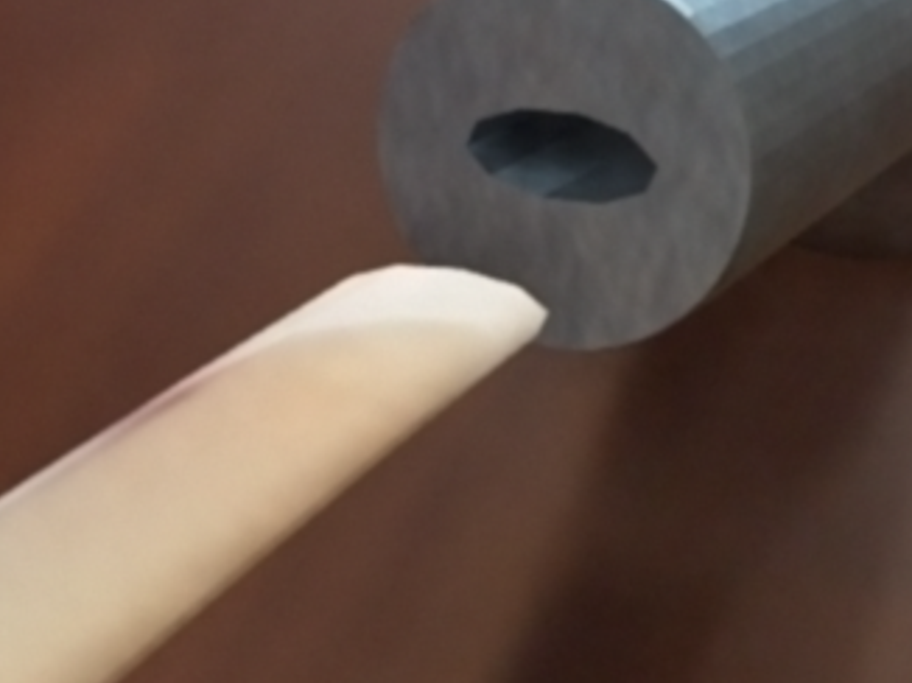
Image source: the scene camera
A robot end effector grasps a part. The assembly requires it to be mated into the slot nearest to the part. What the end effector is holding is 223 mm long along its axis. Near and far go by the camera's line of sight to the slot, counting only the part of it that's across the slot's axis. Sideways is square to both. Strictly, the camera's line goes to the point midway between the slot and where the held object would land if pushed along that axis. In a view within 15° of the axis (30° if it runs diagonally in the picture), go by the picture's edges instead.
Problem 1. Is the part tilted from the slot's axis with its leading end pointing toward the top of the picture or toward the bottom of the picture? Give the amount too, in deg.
Up, 2 deg
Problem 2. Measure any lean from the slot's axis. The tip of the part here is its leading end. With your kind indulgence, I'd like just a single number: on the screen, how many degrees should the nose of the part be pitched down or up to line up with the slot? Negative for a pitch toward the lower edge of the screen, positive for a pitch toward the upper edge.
-2°
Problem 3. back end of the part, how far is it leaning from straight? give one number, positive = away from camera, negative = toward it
+3°
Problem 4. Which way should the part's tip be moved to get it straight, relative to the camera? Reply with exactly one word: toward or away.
away
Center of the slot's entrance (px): [560, 155]
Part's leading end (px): [451, 300]
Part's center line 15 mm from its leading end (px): [276, 420]
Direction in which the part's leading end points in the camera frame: [0.27, -0.26, 0.93]
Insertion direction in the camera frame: [0.25, -0.21, 0.95]
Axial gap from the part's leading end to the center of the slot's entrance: 16.2 mm
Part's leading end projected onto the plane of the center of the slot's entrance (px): [592, 217]
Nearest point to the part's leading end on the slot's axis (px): [415, 231]
